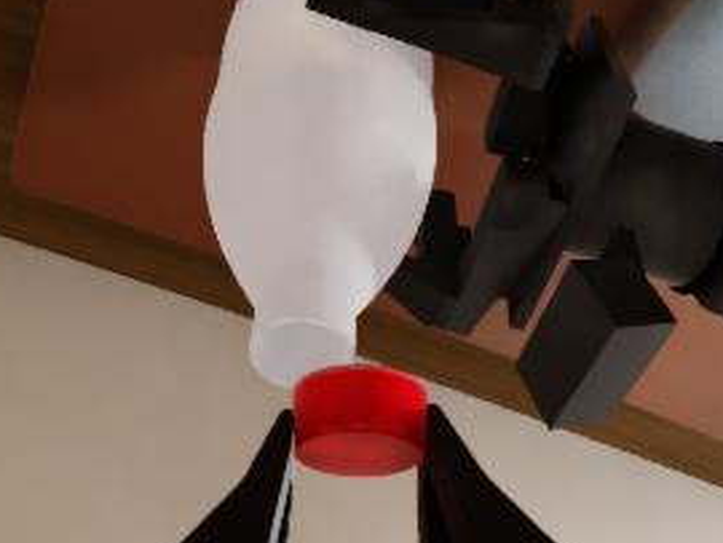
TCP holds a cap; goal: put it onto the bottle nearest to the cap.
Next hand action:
Swing the cap's rear end 15.0 degrees toward the camera, pivoting on its leading end. Shift the cap 14 mm left and 4 mm toward the camera. Then guide it straight on.
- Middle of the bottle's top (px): x=301, y=355
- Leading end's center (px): x=360, y=394
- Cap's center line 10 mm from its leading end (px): x=359, y=434
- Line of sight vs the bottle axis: 47.6 degrees
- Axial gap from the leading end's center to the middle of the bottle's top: 7 mm
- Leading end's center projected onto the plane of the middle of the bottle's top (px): x=360, y=371
